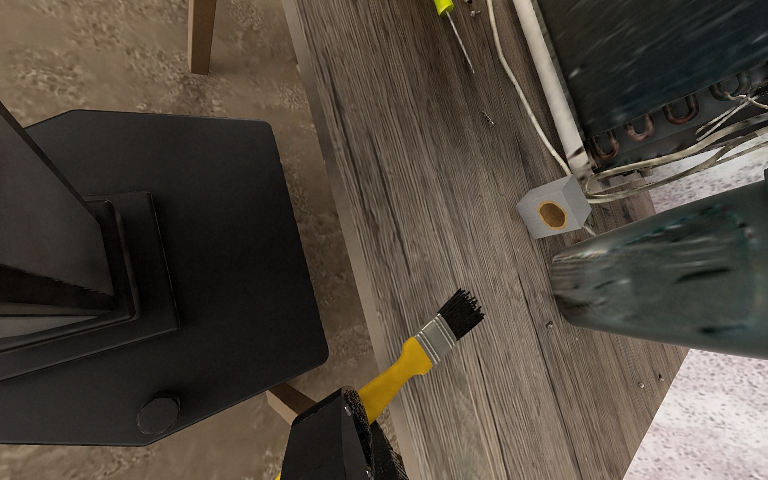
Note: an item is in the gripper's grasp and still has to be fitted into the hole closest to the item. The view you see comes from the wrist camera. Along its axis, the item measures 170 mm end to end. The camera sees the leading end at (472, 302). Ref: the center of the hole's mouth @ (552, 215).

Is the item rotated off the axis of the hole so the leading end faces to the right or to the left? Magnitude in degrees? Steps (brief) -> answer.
Leading end at (472, 302)
50 mm back along its center line: (428, 344)
If it were straight, that would be at (437, 348)
The difference has a component of 9.2 px to the left
At about 1.53 px/mm, that's 9.2 / 1.53 = 6.0 mm
Its back end leans asin(6.0 / 50) = 7° that way, so its leading end points to the right
Answer: right, 7 degrees

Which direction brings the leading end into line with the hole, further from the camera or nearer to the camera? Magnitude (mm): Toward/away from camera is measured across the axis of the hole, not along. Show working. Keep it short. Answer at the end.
Leading end at (472, 302), hole at (552, 215)
Gap along the axis ≈ 176.0 mm
Pushed straight in, it lands at (548, 203)
Its miss has a component of 7.8 px nearer to the camera
Scale that way ≈ 0.82 px/mm
Offset = 7.8 / 0.82 = 9.5 mm
Answer: further, 9.5 mm

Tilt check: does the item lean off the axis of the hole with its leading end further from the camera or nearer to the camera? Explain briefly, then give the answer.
If it were straight, the item would be seen about 52° from end-on
It's seen about 59° from end-on
Its back end leans 59 - 52 = 7° further from the camera, so its leading end points nearer to the camera
Answer: nearer
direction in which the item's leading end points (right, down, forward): [0.74, -0.51, 0.44]
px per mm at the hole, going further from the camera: 0.8
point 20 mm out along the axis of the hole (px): (546, 223)
